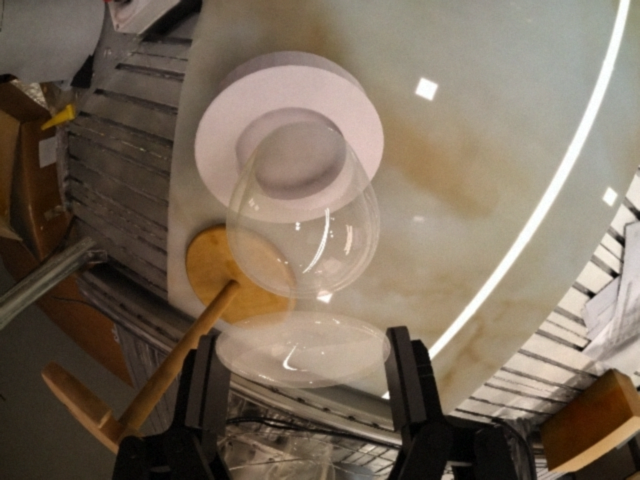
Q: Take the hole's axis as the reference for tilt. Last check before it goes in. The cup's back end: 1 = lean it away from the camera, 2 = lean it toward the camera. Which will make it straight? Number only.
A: 1
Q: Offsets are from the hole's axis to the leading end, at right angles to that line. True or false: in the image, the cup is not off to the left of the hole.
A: True
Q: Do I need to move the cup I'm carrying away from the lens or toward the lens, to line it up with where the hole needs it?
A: I need to move it toward the lens.
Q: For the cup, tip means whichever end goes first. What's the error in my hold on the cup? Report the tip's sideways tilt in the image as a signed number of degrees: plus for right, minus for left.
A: 5.3°
